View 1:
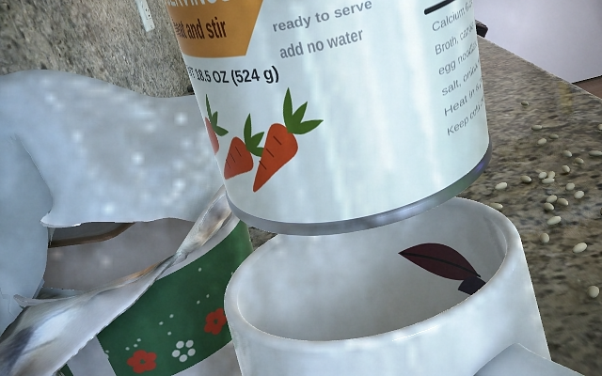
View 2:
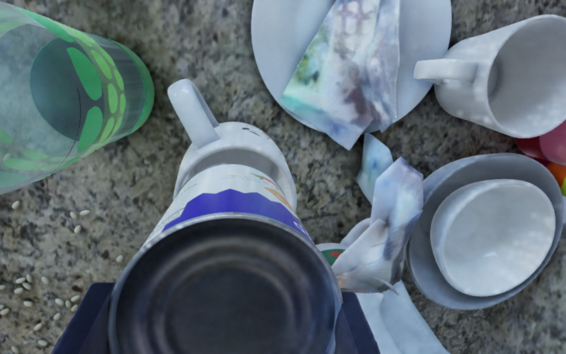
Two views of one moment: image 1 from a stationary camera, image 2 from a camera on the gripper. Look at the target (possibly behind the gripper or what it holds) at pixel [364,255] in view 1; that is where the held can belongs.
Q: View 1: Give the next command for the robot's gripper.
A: Tilt the held can's tail end 6° away from the viewer, pivoting on its leading end. Move the held can 4 mm to the left. Then slide it straight in.
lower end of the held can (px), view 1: (355, 165)
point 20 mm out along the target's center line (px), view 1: (349, 195)
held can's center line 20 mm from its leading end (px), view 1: (340, 99)
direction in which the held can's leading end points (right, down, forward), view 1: [0.23, 0.88, 0.42]
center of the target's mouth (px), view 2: (236, 204)
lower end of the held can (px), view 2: (231, 220)
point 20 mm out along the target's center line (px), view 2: (237, 215)
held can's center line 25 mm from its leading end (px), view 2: (231, 234)
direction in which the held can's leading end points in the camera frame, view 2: [-0.14, -0.18, 0.97]
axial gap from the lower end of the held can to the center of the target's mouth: 28 mm
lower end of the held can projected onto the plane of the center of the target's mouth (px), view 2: (231, 204)
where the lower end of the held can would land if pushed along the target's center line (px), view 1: (377, 252)

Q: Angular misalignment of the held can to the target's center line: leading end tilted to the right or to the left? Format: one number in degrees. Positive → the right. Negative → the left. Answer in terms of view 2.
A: 1

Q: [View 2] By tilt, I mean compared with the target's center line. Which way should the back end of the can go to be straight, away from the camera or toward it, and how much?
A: Away from the camera, 6 degrees.

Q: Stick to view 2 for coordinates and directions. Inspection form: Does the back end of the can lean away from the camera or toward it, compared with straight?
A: The back end leans 6° toward the camera.
